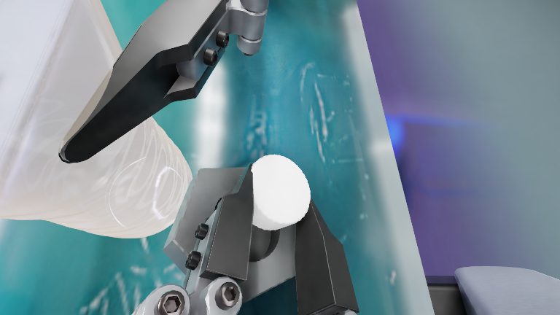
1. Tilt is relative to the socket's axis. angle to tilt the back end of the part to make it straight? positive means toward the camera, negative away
-7°

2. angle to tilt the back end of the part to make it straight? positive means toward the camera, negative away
-7°

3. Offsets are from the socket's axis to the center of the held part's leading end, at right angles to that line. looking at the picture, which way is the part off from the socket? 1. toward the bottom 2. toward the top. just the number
2

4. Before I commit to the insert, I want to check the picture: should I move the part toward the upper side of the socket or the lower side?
Move it toward the lower side in the picture.

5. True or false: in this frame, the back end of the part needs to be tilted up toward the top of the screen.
True

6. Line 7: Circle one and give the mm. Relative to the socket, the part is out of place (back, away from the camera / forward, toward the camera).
Back, away from the camera, 13.1 mm

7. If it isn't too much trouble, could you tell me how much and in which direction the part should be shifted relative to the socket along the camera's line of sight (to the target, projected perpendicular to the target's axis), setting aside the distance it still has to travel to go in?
13.1 mm toward the camera
